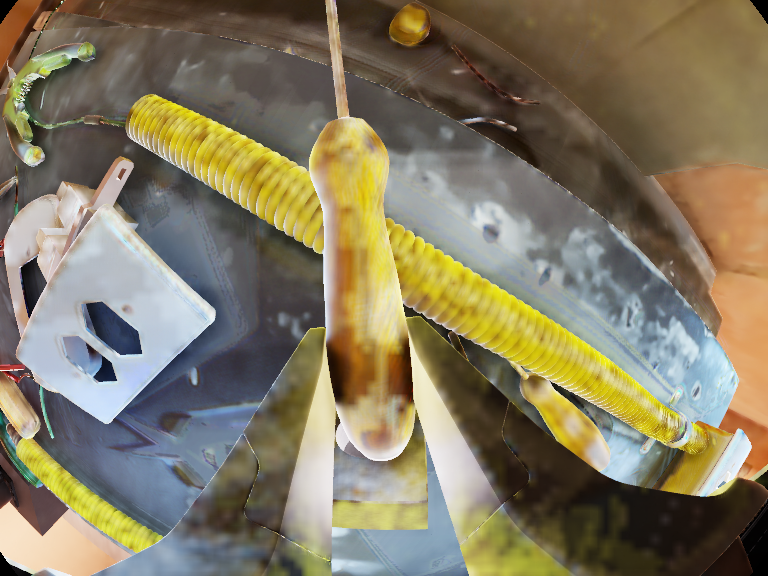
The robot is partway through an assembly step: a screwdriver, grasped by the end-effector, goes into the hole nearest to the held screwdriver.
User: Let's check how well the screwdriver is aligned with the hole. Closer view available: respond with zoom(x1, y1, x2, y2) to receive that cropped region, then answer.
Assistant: zoom(230, 216, 590, 576)
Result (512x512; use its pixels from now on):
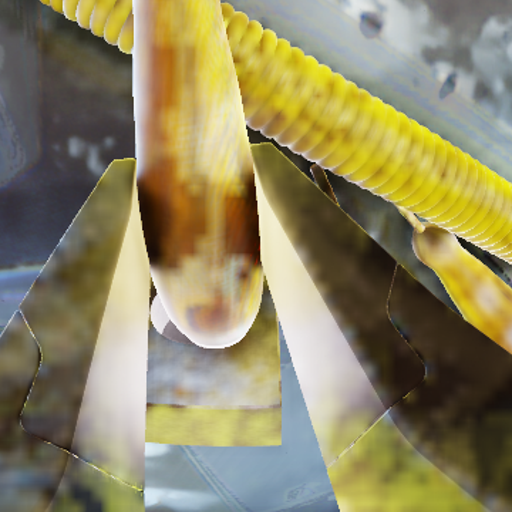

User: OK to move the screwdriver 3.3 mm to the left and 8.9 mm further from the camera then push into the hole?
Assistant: Not yet. Tilt the screwdriver's tail end 5° nearer to the camera, pivoting on its leading end. Then make that move, and slide it straight in.
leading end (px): (219, 329)
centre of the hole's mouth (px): (199, 306)
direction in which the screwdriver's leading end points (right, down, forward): [0.11, 0.92, 0.37]
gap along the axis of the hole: 1.8 mm
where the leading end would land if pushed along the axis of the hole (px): (220, 334)
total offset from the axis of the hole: 9.4 mm
